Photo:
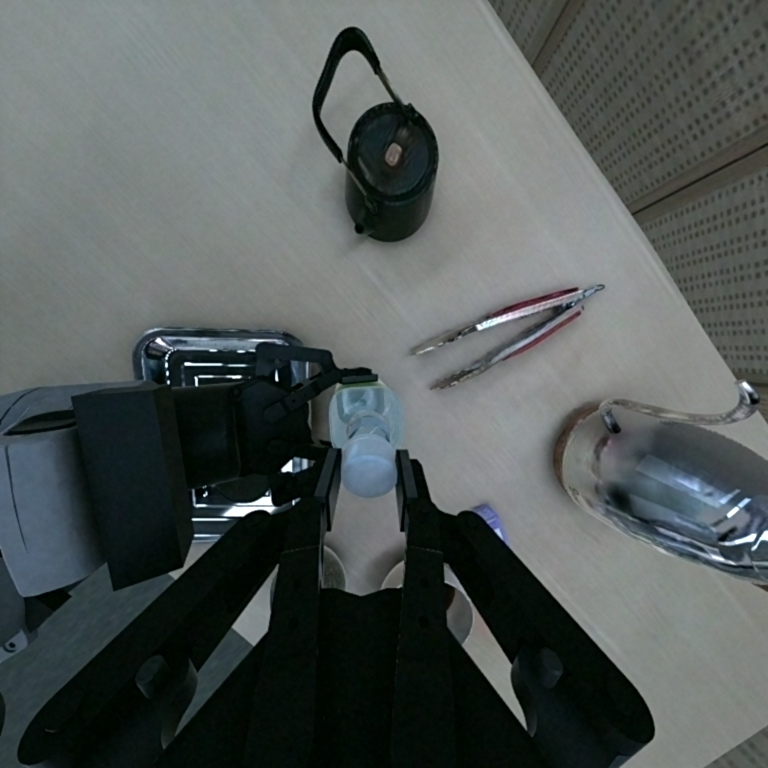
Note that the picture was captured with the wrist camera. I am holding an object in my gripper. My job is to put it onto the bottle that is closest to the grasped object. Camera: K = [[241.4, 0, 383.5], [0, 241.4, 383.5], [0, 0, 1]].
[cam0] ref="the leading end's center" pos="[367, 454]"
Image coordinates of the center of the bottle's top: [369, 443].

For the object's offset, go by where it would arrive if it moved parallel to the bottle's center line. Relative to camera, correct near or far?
Near

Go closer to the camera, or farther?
Closer.

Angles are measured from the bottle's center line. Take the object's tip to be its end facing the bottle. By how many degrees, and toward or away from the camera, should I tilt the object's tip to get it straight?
17.1 degrees, away from the camera.
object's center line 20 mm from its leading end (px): [366, 479]
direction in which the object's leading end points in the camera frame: [-0.02, -0.43, 0.90]
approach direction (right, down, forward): [-0.05, -0.14, 0.99]
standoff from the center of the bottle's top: 5.7 mm
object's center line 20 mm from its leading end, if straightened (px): [367, 470]
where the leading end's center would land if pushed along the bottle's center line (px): [367, 450]
